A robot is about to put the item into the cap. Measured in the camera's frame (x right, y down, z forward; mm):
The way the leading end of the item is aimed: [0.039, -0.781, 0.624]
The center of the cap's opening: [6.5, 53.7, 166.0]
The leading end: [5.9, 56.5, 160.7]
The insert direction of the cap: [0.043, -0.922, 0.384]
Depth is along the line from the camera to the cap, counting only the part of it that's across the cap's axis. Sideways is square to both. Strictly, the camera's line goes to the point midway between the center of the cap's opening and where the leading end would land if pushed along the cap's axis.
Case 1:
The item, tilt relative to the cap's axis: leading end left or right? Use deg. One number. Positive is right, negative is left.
-1

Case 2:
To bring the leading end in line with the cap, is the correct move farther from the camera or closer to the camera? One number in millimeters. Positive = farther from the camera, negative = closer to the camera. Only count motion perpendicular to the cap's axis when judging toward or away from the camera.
4

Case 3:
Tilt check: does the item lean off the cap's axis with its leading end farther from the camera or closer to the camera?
farther
